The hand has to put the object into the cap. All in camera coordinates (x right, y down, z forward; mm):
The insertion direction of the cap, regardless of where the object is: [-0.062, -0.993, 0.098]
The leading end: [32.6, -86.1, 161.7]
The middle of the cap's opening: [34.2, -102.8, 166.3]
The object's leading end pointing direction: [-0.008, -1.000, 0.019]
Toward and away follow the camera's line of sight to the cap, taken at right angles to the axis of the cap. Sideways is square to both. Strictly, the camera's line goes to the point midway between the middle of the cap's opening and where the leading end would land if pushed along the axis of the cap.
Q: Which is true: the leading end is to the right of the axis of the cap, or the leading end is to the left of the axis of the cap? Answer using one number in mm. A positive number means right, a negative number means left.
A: -2
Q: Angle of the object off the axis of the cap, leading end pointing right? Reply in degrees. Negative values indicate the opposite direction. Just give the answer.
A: 4.1
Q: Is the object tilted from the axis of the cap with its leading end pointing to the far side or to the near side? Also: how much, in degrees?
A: 3.7 degrees to the near side
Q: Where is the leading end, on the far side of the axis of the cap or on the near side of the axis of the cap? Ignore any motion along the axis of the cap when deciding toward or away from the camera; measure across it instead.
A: near side
